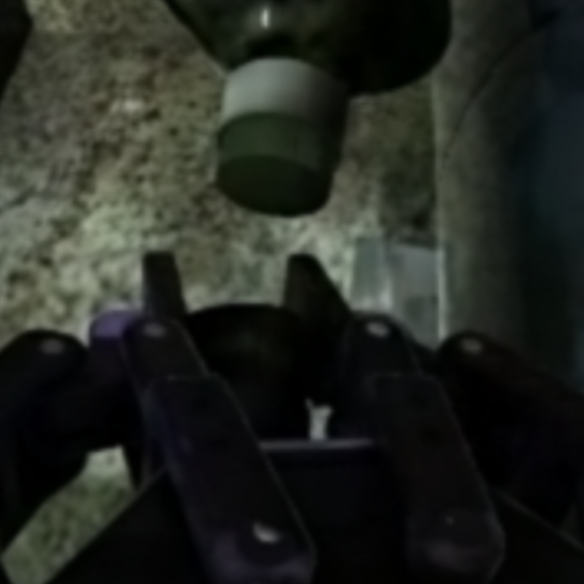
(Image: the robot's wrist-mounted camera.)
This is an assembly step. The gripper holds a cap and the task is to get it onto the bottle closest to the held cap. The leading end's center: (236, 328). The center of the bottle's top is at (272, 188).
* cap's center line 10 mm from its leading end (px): (239, 370)
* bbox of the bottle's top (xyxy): [214, 154, 331, 217]
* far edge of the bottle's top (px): (267, 216)
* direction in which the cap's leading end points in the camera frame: [0.00, -0.93, 0.37]
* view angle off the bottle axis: 59 deg
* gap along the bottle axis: 31.5 mm
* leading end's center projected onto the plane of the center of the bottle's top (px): (259, 209)

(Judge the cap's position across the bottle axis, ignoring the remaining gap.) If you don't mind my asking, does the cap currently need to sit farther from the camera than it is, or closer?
closer

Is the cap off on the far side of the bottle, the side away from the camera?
Yes

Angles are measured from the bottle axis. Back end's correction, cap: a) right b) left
b

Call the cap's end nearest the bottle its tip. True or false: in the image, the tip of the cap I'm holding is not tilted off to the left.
False
